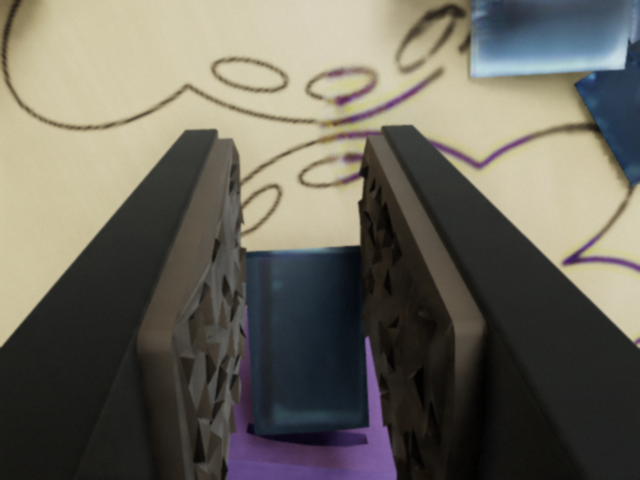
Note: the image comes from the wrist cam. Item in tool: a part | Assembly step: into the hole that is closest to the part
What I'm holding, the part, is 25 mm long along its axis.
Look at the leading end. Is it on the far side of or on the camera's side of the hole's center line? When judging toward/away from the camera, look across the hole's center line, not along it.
camera's side

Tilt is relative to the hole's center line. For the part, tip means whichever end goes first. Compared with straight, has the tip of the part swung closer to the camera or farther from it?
closer

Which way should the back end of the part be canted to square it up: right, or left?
It should be canted right.

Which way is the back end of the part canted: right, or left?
It's canted left.

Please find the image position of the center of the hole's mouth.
(307,436)

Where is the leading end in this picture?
(312,430)

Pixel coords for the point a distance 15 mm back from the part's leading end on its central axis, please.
(306,321)

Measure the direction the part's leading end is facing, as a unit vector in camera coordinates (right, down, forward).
[0.05, 1.00, 0.06]

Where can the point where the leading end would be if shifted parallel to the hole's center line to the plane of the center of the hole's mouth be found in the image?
(306,460)

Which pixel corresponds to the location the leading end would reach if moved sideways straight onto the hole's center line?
(313,408)

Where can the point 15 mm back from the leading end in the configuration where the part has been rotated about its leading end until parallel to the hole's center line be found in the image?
(330,337)

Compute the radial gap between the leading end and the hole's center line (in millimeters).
5
